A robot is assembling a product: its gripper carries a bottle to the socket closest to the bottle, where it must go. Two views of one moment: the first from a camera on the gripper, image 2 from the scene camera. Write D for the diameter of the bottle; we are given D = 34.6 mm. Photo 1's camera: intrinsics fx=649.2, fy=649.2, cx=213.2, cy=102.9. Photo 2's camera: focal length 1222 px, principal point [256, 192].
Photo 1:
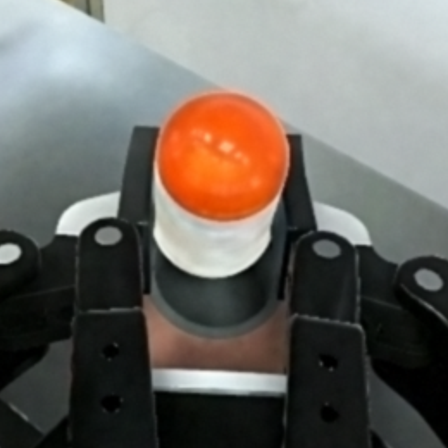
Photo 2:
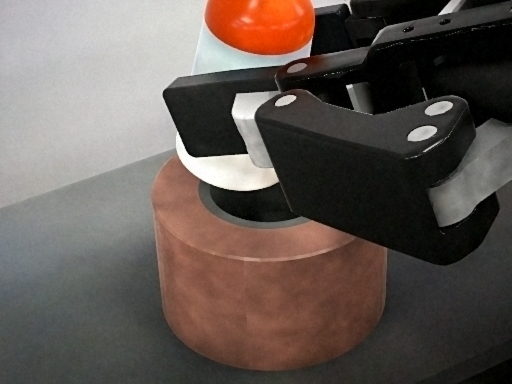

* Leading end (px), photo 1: [212, 217]
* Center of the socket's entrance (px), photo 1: [215, 266]
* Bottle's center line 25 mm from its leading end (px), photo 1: [217, 188]
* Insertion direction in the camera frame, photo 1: [-0.08, 0.63, 0.77]
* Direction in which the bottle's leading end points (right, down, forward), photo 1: [-0.05, 0.45, 0.89]
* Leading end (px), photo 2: [234, 153]
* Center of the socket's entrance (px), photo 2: [269, 186]
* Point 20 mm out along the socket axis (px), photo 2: [267, 127]
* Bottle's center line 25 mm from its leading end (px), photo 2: [247, 85]
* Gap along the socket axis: 9.8 mm
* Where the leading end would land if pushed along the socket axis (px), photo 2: [236, 181]
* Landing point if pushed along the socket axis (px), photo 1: [209, 234]

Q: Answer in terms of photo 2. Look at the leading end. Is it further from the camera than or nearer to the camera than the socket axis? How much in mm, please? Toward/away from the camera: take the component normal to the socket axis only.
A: 3.2 mm further

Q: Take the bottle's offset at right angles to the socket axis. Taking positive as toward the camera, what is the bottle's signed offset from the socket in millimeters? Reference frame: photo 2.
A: -3.2 mm

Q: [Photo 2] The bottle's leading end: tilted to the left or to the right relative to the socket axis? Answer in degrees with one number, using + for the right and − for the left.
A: -11

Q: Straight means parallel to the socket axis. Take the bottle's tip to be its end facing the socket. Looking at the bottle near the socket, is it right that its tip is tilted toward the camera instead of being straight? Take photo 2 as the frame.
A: No

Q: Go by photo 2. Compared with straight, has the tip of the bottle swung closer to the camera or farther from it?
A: farther
